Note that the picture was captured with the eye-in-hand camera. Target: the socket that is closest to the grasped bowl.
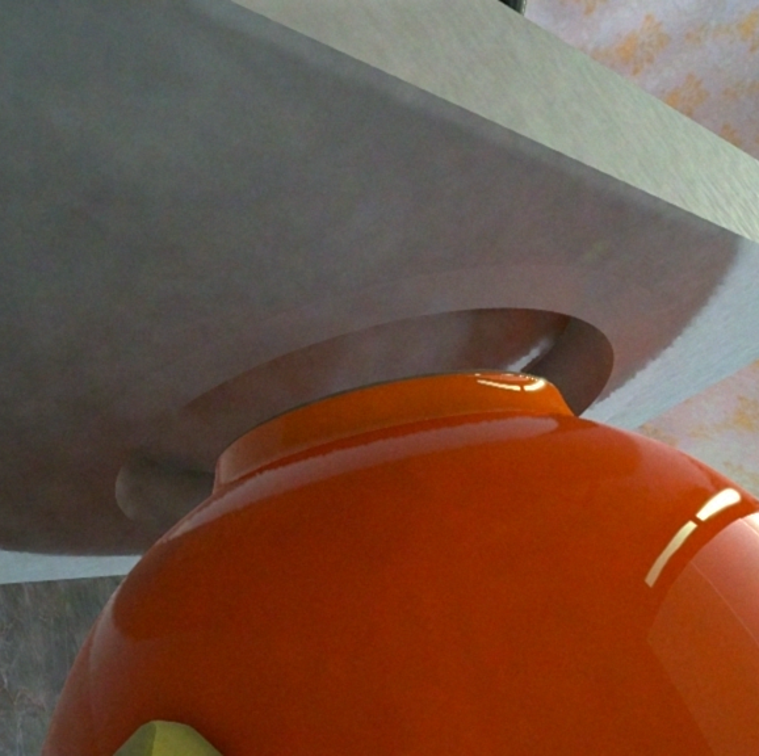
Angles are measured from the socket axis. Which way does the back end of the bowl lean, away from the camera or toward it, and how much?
Away from the camera, 4 degrees.
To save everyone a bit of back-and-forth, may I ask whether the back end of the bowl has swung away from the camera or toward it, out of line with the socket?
Away
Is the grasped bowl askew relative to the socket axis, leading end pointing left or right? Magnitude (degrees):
Right, 5°
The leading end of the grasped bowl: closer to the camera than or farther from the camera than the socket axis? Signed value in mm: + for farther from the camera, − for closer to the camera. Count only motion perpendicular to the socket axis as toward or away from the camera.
-11
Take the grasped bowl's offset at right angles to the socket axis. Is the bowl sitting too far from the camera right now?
No
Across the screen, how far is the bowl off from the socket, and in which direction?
3 mm to the right
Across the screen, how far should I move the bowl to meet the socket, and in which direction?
3 mm to the left
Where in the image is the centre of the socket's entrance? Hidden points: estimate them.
(373, 448)
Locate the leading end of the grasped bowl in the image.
(388, 436)
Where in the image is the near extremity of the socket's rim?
(335, 336)
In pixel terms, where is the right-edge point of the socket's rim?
(611, 374)
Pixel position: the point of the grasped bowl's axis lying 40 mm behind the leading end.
(447, 706)
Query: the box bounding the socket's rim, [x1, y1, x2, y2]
[116, 307, 613, 540]
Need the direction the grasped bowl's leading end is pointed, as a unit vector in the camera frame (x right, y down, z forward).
[-0.20, -0.92, 0.35]
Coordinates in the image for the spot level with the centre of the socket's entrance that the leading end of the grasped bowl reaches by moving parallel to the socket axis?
(383, 419)
